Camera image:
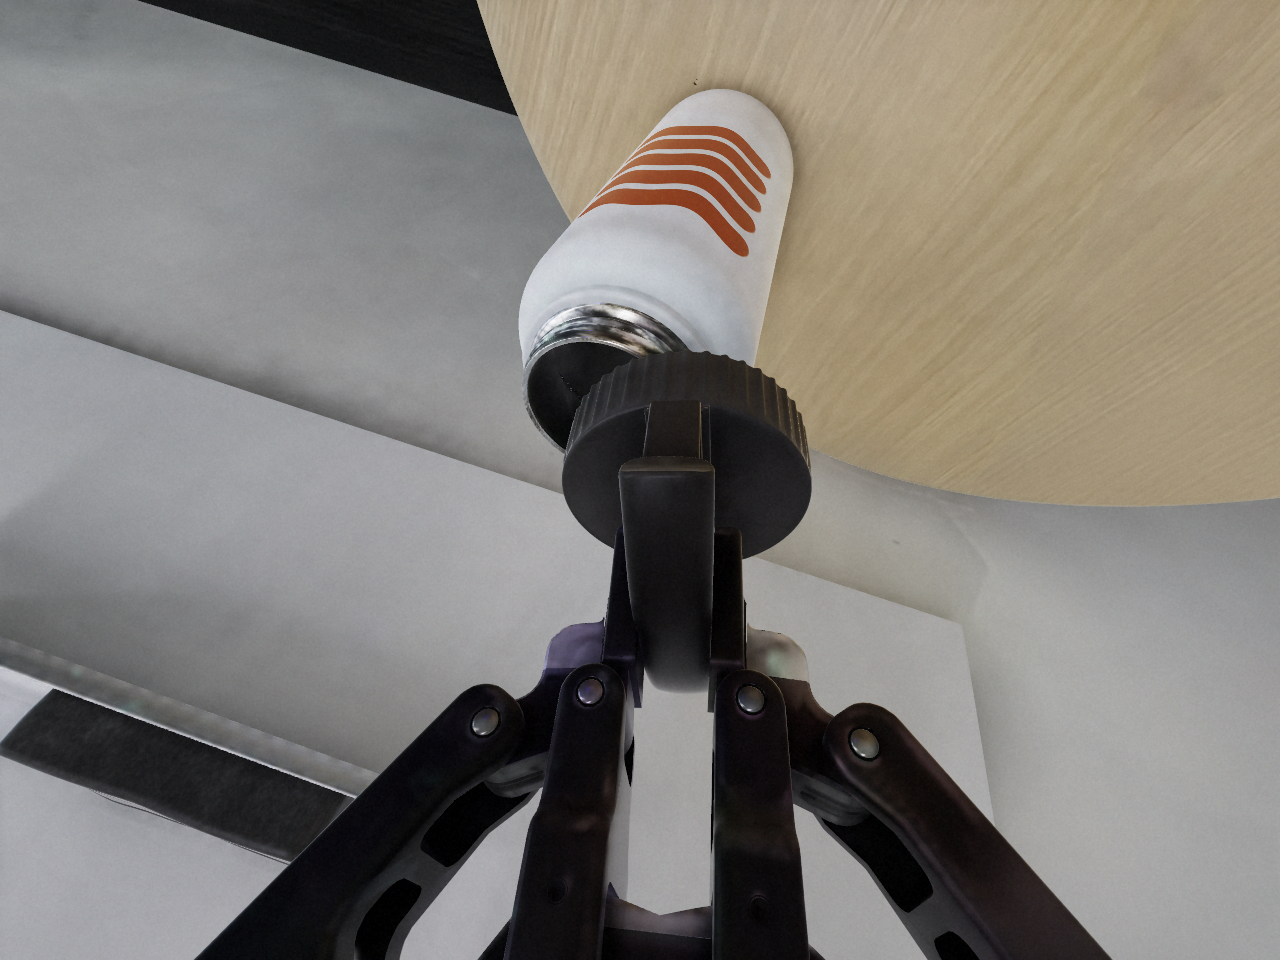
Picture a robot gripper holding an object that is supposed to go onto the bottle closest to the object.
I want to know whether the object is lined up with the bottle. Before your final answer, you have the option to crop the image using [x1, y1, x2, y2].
[470, 100, 1180, 810]
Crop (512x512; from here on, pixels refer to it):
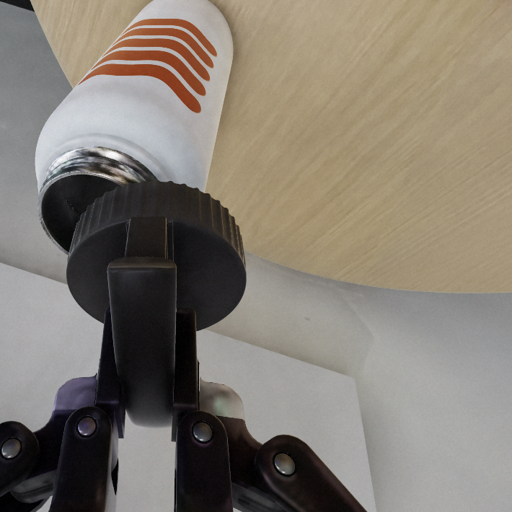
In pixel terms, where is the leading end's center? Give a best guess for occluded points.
(155,250)
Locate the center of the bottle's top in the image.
(95,226)
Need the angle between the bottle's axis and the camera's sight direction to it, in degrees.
44°
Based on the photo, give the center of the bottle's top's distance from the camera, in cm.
17.8 cm
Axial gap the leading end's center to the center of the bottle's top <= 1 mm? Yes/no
No
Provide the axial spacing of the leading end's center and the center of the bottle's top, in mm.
13 mm
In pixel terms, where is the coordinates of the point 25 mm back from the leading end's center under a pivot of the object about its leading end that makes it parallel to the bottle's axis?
(142,295)
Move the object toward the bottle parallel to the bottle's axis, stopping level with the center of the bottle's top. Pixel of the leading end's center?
(162,230)
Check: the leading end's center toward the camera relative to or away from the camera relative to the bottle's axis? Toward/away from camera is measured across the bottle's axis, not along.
Toward
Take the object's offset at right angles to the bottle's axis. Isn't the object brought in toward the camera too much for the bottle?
Yes
